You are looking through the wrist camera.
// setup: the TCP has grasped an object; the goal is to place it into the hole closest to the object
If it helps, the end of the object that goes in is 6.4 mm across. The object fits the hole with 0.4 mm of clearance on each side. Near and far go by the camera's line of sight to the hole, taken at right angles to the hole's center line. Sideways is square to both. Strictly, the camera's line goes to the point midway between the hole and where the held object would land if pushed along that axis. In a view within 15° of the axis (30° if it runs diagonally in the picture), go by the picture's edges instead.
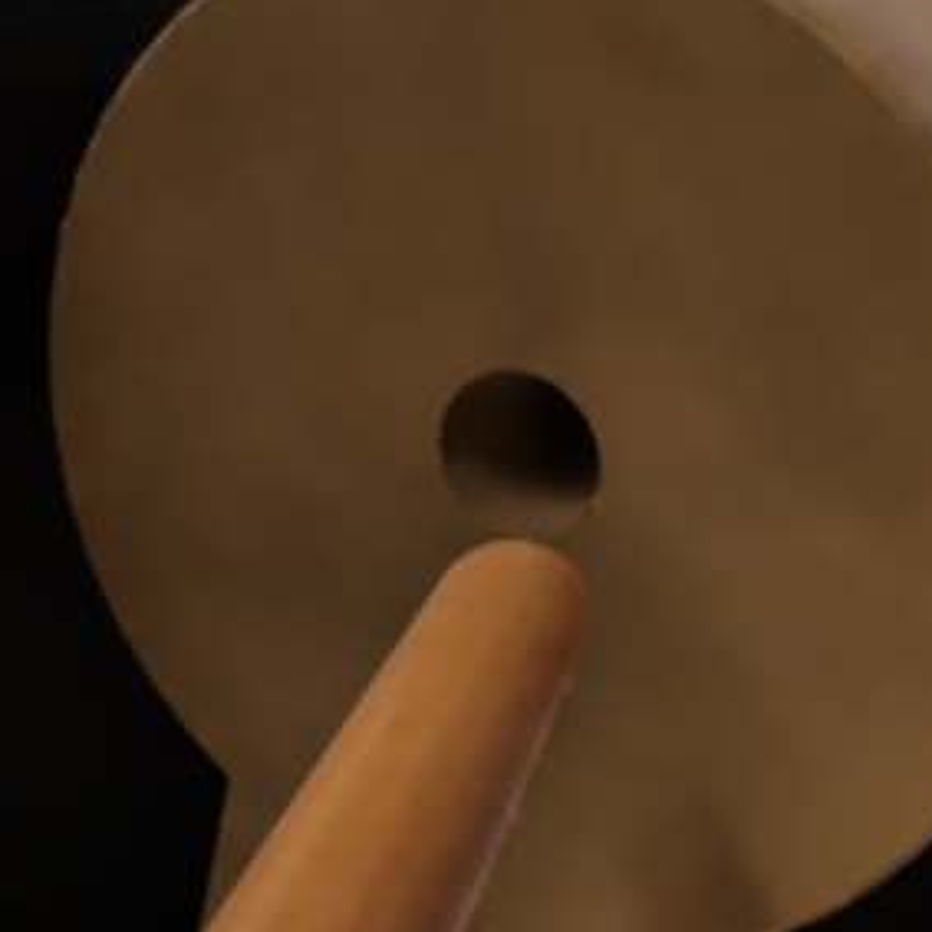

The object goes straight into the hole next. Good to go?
No. Tilt the object's back end 10° up in the image and 12° away from the camera, pivoting on its leading end. Shift the object 4 mm up in the image and 4 mm away from the camera. Then push it straight in.
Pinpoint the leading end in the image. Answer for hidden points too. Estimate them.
[520, 600]
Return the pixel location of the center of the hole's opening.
[519, 455]
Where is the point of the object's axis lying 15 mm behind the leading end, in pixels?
[408, 805]
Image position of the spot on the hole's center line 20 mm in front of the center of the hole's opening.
[229, 661]
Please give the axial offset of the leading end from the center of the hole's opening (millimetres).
11 mm
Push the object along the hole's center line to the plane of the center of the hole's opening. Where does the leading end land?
[651, 491]
